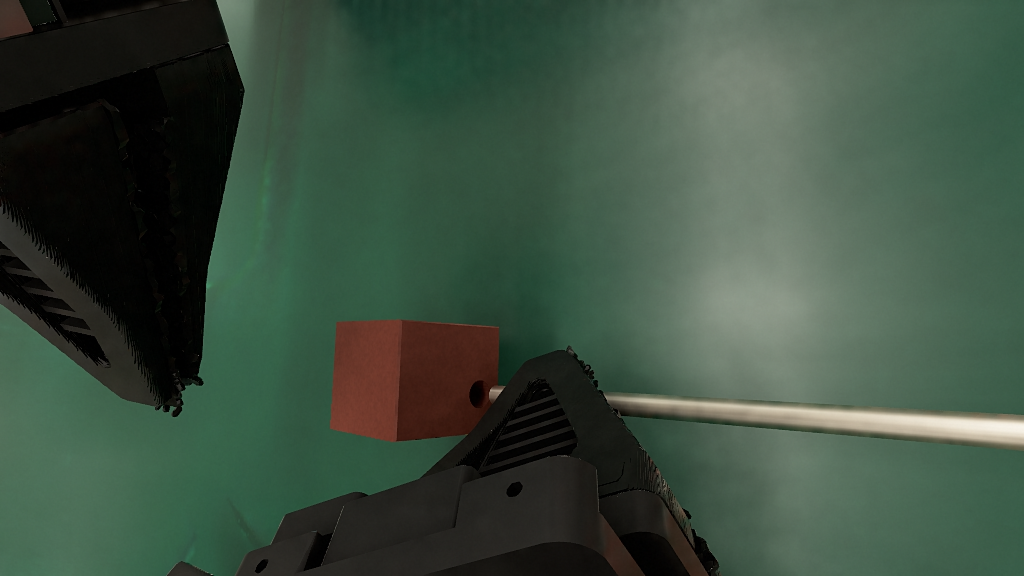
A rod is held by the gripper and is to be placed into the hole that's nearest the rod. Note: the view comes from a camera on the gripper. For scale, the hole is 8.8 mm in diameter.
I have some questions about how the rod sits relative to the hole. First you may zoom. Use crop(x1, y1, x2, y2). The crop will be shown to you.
crop(430, 340, 530, 440)
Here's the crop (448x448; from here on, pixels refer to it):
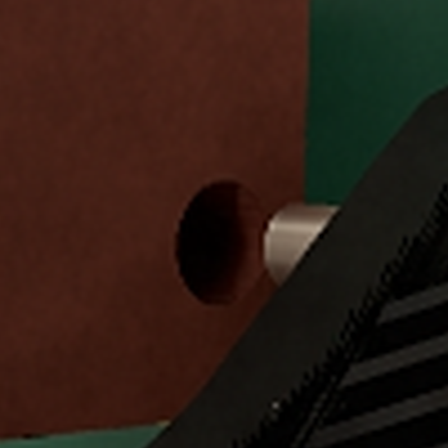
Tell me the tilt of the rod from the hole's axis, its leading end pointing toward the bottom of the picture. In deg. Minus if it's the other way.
1.0
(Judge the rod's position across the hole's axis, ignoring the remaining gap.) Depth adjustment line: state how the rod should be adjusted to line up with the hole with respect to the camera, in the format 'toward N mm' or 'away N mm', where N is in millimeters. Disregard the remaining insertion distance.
toward 1.7 mm
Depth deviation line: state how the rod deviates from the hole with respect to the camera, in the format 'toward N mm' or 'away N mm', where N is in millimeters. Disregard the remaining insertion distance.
away 1.7 mm
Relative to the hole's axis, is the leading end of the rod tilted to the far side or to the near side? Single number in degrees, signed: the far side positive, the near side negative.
-1.0
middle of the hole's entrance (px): x=223, y=242
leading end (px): x=288, y=246
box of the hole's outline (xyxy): [176, 180, 268, 306]
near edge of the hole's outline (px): x=176, y=238
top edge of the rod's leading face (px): x=291, y=203
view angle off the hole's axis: 43.0 deg
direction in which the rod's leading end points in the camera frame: [-0.73, 0.07, 0.68]
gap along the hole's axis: 4.8 mm
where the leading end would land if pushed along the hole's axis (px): x=240, y=242
